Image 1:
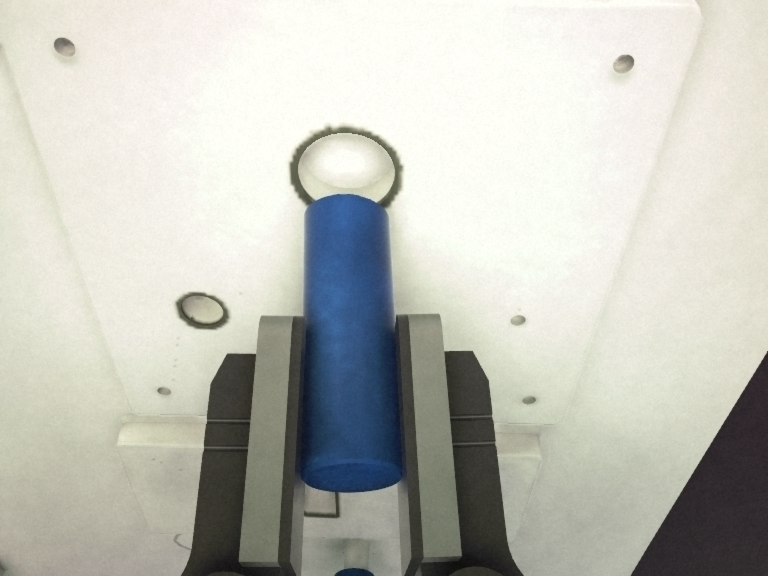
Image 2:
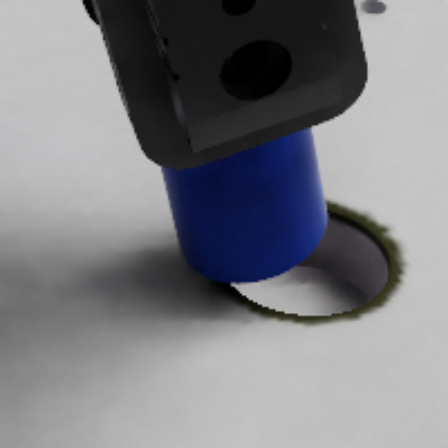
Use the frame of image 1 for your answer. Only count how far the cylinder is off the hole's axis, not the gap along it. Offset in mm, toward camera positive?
-5.9 mm
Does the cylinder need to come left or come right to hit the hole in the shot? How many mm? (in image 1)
Left, 0.7 mm
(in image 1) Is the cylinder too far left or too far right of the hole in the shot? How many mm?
Right, 0.7 mm
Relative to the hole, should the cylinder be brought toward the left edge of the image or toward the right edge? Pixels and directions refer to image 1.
It should be brought toward the left edge.
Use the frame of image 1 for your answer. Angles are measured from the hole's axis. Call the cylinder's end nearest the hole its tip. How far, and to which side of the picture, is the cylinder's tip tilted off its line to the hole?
4° to the left
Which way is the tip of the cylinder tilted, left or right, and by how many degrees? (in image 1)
Left, 4 degrees
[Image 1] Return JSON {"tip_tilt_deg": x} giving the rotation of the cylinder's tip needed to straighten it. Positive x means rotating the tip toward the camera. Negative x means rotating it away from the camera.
{"tip_tilt_deg": -14}
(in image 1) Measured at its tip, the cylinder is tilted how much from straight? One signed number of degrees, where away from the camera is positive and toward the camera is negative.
-14°
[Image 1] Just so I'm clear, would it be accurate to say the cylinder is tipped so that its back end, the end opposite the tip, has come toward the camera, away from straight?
No
